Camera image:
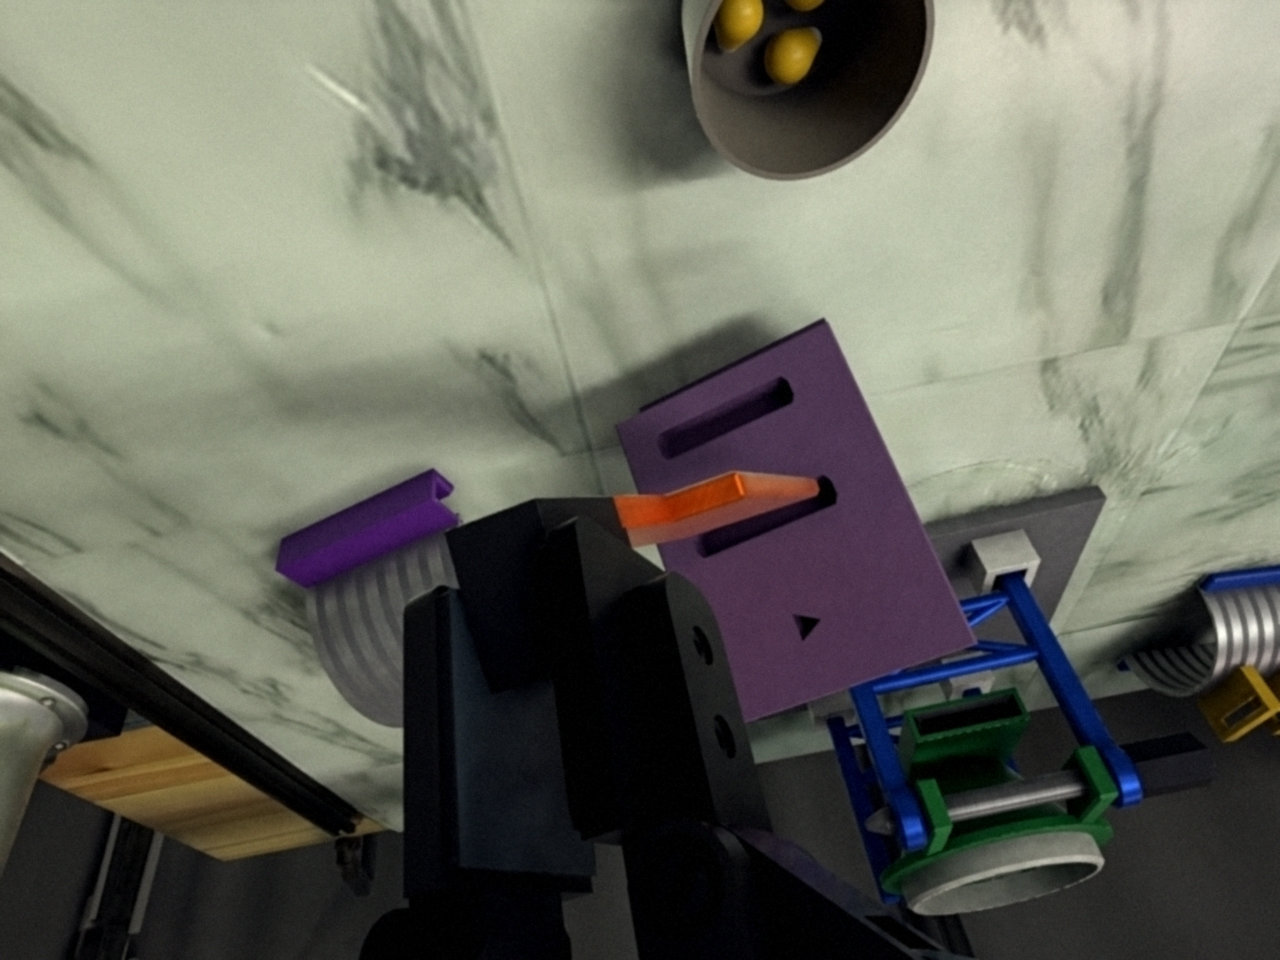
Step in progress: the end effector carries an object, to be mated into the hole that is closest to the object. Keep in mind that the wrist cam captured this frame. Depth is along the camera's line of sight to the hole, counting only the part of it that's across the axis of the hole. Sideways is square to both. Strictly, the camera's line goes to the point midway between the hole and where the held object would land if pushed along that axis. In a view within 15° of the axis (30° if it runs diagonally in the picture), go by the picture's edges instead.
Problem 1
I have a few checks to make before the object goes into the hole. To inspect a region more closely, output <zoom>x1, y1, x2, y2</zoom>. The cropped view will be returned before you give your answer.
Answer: <zoom>480, 250, 970, 740</zoom>
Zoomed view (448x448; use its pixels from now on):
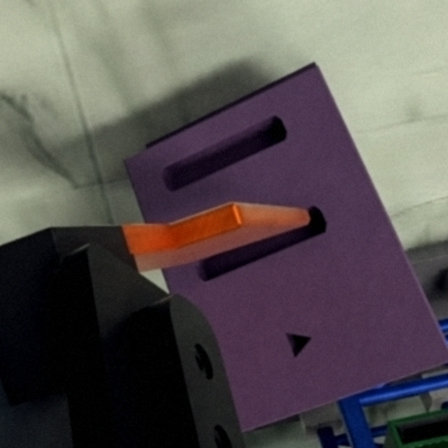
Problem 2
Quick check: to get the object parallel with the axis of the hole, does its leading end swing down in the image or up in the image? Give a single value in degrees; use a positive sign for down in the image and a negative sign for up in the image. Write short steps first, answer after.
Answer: Leading end at (244, 236)
50 mm back along its center line: (204, 240)
If it were straight, that would be at (201, 212)
The difference has a component of 23.4 px down in the image
At about 3.46 px/mm, that's 23.4 / 3.46 = 6.8 mm
Its back end leans asin(6.8 / 50) = 8° that way, so its leading end points up in the image
So: +8
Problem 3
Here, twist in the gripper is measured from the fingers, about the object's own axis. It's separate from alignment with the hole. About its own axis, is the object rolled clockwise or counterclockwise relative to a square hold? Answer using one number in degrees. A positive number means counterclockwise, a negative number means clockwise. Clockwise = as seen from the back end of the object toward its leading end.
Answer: -6
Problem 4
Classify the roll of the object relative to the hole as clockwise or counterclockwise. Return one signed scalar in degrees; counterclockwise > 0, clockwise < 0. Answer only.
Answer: -5
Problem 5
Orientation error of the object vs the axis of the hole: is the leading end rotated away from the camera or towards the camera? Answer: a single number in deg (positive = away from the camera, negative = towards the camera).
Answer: +5
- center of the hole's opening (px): (258, 244)
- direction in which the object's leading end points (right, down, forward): [0.36, 0.01, 0.93]
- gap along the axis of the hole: 20.0 mm
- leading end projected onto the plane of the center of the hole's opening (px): (257, 243)
